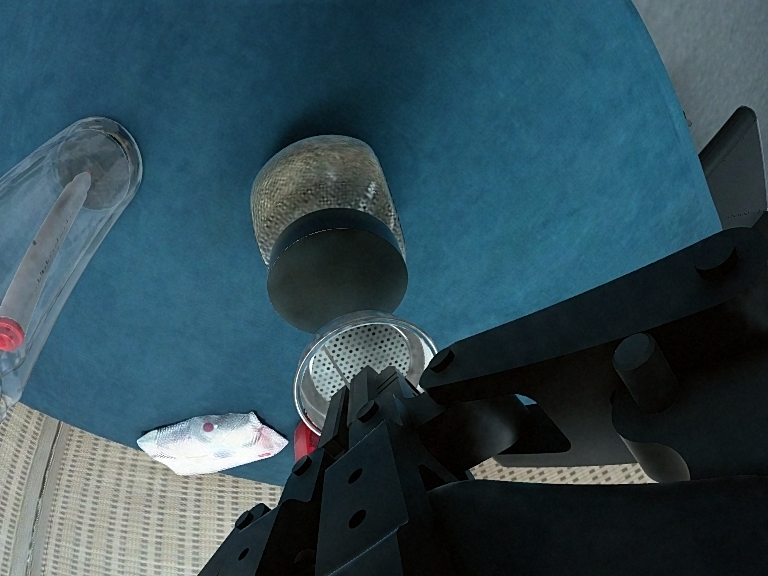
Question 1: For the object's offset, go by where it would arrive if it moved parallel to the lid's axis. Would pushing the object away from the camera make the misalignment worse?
No
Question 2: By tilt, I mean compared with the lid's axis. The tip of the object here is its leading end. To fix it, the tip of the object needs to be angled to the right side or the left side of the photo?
It needs to be angled to the right side.
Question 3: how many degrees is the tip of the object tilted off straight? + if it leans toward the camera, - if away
-21°
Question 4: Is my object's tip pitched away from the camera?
Yes.
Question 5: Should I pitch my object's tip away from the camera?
No.
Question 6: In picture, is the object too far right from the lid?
Yes
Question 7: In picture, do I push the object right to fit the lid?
No
